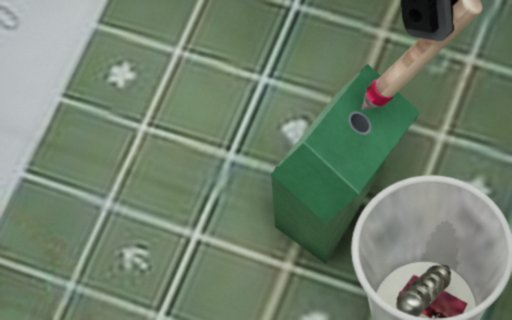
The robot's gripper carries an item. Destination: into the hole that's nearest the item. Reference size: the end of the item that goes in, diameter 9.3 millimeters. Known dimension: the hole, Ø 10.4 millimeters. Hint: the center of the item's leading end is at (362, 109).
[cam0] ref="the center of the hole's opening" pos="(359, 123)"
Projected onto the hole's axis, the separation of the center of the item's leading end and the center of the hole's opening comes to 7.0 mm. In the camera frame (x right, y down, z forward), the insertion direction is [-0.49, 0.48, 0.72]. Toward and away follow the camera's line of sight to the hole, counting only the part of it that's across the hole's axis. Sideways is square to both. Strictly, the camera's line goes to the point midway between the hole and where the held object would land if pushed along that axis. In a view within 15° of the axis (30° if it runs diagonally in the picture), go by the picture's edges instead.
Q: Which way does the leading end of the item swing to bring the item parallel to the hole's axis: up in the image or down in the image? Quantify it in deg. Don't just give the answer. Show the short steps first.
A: Leading end at (362, 109)
50 mm back along its center line: (420, 53)
If it were straight, that would be at (421, 54)
The difference has a component of 0.8 px up in the image
At about 2.19 px/mm, that's 0.8 / 2.19 = 0.4 mm
Its rear end leans asin(0.4 / 50) = 0° that way
Final answer: 0 degrees
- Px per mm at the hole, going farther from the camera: 1.4
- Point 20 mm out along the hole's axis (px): (382, 101)
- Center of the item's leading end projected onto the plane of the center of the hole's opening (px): (354, 116)
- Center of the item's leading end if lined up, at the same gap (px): (367, 115)
